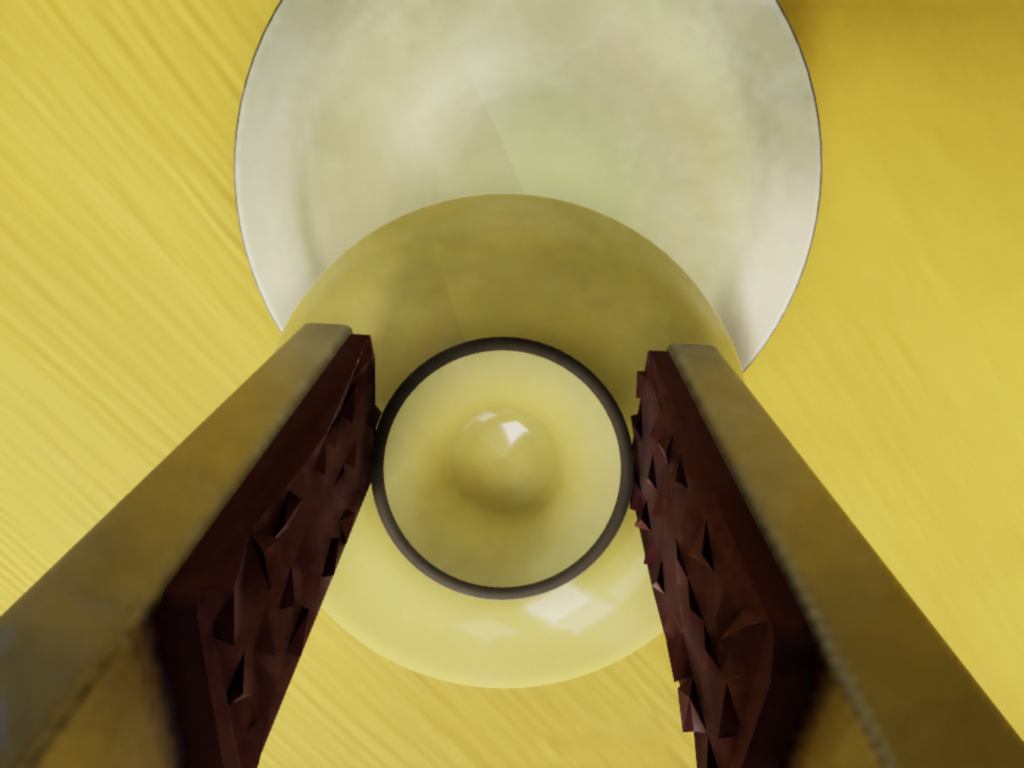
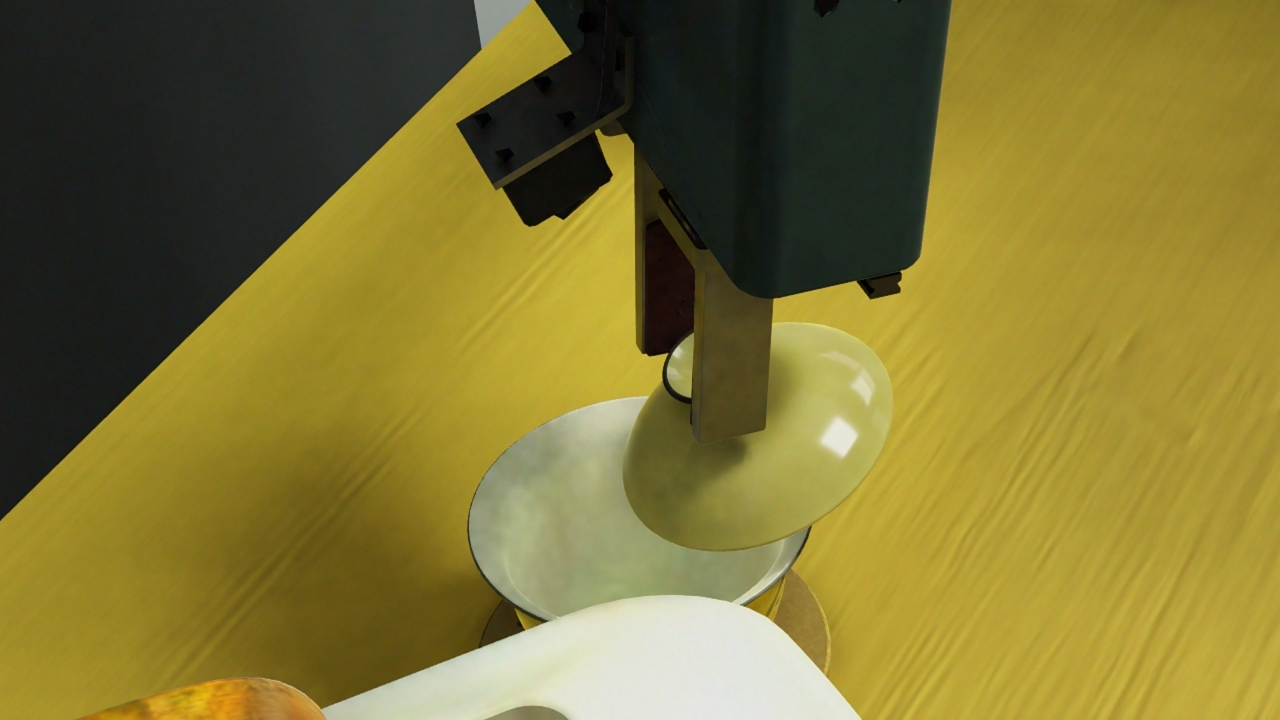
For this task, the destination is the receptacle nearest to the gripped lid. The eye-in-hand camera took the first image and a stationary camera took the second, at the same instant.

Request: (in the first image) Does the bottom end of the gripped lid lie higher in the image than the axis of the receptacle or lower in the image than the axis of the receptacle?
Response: lower
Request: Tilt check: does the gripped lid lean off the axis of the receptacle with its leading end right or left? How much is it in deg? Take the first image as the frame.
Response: 1 degree left
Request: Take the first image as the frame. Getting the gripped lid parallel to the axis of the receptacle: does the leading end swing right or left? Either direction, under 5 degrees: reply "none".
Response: none
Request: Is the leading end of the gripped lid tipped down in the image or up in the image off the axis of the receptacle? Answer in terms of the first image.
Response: down
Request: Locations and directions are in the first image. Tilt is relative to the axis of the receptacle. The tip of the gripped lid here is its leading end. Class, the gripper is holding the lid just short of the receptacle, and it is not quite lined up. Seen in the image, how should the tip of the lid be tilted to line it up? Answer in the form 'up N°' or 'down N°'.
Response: up 19°
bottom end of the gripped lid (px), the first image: (504, 440)
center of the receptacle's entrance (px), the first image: (524, 210)
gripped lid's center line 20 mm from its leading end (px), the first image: (503, 456)
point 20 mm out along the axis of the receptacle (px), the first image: (523, 221)
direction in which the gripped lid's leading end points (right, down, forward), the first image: [0.00, -0.01, 1.00]
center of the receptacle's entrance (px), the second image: (640, 509)
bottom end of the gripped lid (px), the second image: (757, 436)
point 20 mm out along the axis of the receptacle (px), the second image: (632, 451)
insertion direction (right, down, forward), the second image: [0.09, 0.77, 0.63]
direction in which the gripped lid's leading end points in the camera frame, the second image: [0.39, 0.64, 0.66]
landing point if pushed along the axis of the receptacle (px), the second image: (760, 472)
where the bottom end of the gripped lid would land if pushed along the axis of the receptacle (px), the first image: (507, 410)
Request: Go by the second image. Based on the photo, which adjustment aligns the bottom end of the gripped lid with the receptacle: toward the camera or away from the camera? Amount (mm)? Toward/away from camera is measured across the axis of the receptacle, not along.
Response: 9.2 mm toward
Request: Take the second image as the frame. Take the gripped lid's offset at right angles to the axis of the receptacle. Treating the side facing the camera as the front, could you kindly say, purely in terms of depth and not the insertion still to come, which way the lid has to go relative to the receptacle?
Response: Toward the front
